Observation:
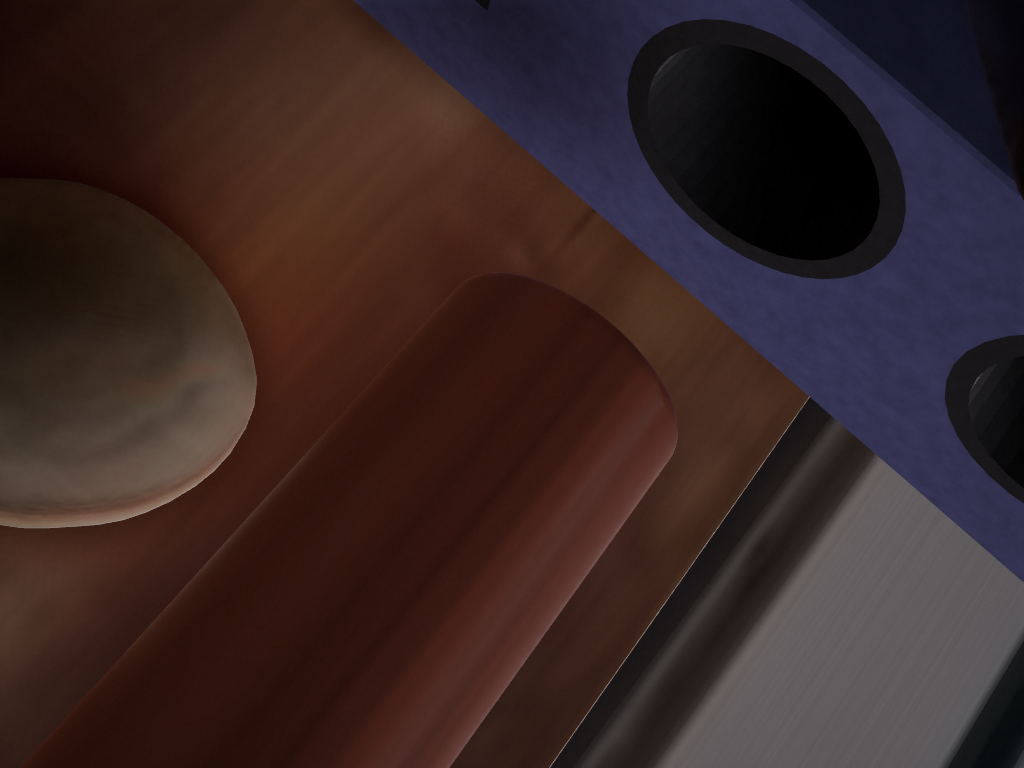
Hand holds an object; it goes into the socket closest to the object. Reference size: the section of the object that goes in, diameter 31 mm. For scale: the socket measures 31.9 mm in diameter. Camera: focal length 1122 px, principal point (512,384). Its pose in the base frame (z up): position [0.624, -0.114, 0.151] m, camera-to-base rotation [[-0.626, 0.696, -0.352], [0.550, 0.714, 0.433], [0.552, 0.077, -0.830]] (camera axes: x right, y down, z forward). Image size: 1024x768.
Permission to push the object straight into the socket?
Not yet. Tilt the object's rear end 2° left and 5° away from the camera, pivoting on its leading end. Move the object 1 mm right and 7 mm toward the camera. Then push it straight in.
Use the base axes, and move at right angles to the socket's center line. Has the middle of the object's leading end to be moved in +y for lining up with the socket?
No
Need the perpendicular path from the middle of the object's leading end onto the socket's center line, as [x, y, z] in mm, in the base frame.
[0.0, -2.8, 6.0]
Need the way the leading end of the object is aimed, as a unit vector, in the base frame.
[-1.00, 0.01, -0.09]
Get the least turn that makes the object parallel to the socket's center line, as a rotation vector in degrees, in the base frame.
[0, 5, 0]
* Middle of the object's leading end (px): (566,368)
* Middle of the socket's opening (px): (757,158)
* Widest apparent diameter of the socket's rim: 268 px
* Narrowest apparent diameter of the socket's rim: 169 px
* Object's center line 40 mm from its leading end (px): (343,645)
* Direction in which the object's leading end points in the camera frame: [0.58, -0.70, 0.43]
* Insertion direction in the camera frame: [0.63, -0.70, 0.35]
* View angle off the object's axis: 62°
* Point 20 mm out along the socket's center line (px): (660,268)
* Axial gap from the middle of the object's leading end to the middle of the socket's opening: 34 mm
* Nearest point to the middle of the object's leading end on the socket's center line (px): (585,353)
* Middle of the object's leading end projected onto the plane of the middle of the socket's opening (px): (732,180)
